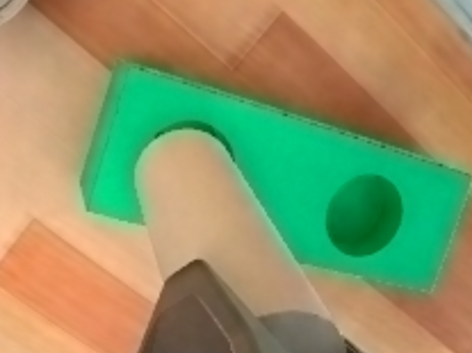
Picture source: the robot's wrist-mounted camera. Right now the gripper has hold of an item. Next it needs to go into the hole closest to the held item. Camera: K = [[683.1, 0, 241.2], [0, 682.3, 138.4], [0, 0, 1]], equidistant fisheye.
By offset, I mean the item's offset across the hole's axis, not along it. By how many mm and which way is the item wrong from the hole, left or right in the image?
4 mm left

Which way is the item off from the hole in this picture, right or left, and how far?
Left, 4 mm

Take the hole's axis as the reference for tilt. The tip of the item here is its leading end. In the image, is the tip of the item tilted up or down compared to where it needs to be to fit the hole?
up
